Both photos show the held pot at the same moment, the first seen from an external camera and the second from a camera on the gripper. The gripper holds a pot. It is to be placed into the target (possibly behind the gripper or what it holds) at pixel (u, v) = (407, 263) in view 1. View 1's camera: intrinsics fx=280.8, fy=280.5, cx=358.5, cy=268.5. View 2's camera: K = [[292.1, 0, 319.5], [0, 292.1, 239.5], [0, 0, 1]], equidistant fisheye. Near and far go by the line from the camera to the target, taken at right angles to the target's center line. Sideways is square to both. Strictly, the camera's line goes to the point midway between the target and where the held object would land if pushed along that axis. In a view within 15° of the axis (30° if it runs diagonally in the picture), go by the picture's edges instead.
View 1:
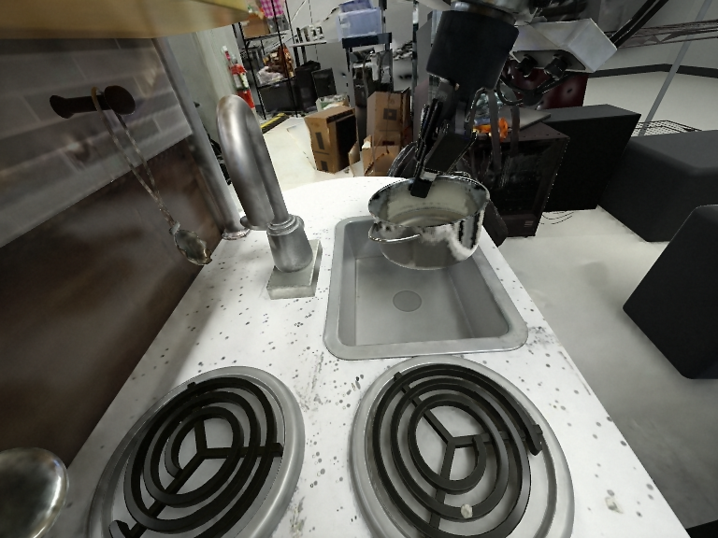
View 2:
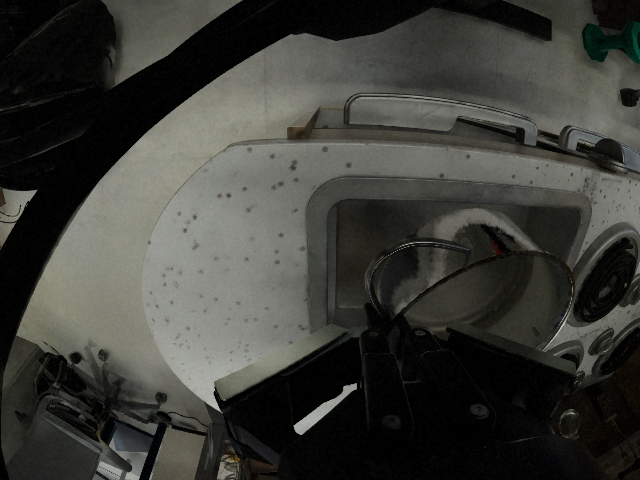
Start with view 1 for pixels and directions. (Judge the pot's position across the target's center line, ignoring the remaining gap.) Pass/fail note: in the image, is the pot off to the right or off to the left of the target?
Off to the right

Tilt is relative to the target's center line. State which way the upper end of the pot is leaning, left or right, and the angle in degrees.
Left, 5 degrees

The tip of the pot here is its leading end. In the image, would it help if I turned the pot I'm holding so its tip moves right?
No

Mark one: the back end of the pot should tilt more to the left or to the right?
right

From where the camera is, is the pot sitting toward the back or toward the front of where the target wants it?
back

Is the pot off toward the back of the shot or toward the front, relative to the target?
Toward the back

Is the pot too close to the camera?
No.
